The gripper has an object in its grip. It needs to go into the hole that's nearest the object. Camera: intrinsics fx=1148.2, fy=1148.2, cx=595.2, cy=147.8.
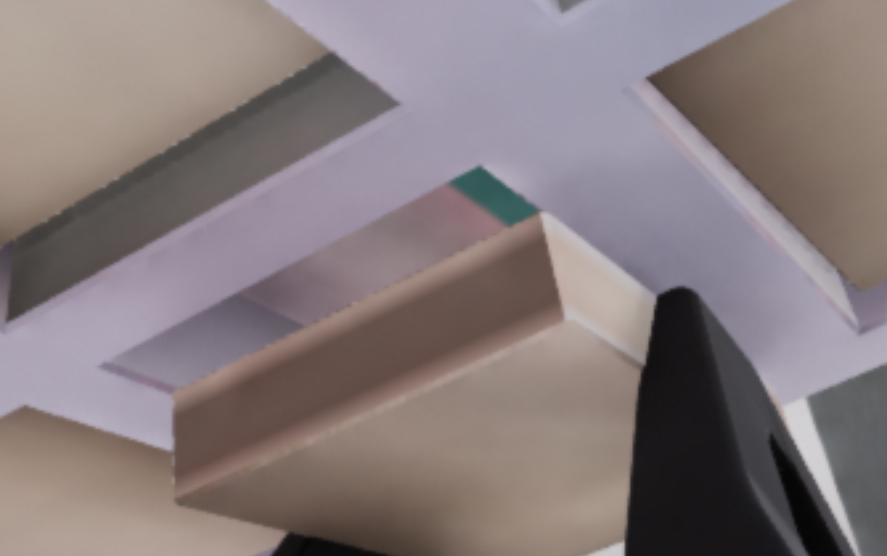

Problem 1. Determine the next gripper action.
Move the object 3.7 mm to the left and 2.3 mm away from the viewer. Then guide it straight in.
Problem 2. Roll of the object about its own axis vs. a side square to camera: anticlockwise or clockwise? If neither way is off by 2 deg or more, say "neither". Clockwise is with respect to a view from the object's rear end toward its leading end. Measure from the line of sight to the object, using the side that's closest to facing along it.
anticlockwise
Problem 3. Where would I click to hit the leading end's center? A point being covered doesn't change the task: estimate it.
[513, 388]
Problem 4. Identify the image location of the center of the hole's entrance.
[472, 371]
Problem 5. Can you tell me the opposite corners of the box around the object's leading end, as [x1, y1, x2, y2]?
[167, 206, 775, 503]
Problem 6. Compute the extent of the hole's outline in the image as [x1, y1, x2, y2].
[100, 164, 754, 499]
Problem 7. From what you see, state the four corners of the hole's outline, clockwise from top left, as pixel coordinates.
[100, 366], [480, 164], [754, 374], [466, 499]
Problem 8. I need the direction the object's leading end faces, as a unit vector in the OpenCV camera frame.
[-0.22, -0.80, 0.56]
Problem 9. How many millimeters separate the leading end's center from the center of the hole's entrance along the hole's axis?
3.8 mm
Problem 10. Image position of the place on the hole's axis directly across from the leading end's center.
[477, 405]
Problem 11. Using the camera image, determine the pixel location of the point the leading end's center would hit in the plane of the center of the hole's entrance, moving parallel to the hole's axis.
[507, 353]
